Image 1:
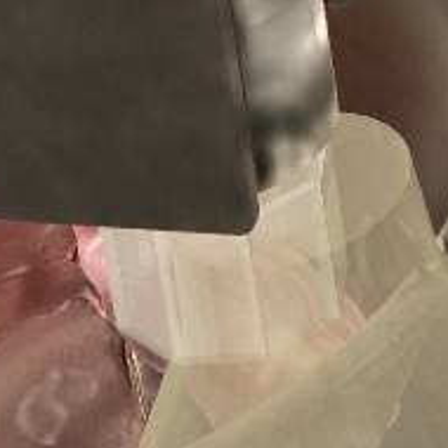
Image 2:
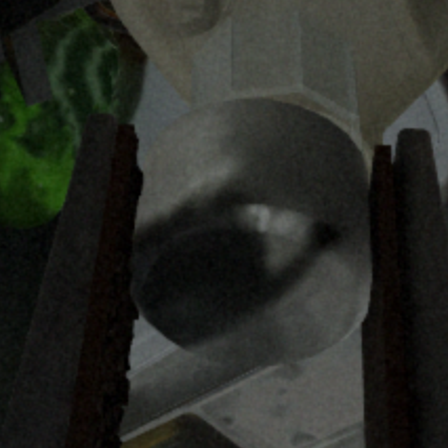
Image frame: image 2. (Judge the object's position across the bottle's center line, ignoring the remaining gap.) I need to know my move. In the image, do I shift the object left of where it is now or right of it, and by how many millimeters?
Right of it, 3.0 mm

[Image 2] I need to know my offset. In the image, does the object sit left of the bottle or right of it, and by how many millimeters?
Left of it, 3.0 mm

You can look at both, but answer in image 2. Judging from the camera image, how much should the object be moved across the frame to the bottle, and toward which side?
3.0 mm toward the right

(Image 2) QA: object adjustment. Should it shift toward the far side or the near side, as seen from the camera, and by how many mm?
Far side, 0.6 mm
